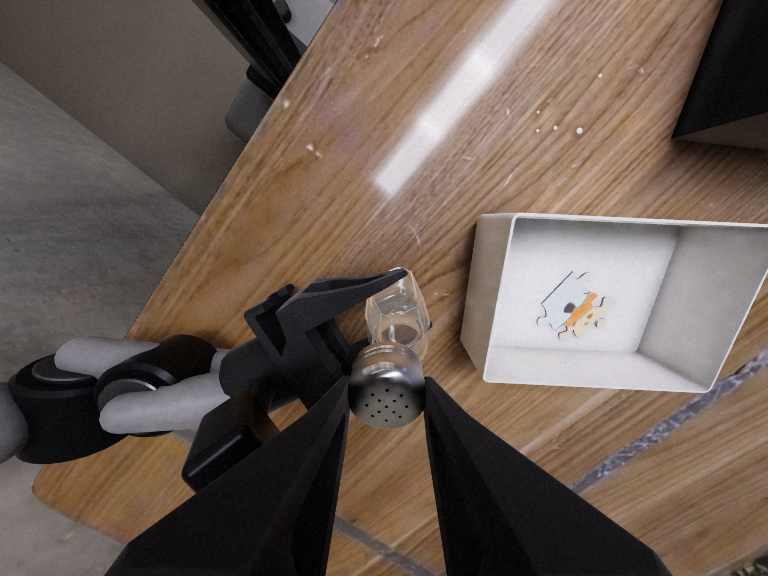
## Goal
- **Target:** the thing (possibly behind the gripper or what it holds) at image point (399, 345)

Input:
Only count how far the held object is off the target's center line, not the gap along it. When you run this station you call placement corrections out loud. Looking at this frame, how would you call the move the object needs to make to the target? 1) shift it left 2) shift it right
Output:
2
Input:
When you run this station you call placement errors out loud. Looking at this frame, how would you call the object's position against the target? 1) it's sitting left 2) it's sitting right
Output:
1
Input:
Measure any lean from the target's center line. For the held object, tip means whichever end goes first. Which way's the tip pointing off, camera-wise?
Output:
Toward the camera.
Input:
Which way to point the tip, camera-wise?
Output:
Away from the camera.
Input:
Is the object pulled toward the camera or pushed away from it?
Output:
pushed
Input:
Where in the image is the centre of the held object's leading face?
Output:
x=387, y=370
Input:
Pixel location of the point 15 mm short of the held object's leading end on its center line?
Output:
x=386, y=394
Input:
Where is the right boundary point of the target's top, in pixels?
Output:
x=428, y=344
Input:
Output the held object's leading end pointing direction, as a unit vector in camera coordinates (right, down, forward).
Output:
[0.02, -0.37, 0.93]
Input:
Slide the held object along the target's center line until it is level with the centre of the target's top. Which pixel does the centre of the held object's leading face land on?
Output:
x=387, y=353
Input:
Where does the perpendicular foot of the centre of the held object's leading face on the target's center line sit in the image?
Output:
x=401, y=362
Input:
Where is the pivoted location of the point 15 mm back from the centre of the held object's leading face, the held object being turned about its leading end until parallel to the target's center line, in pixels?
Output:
x=386, y=391
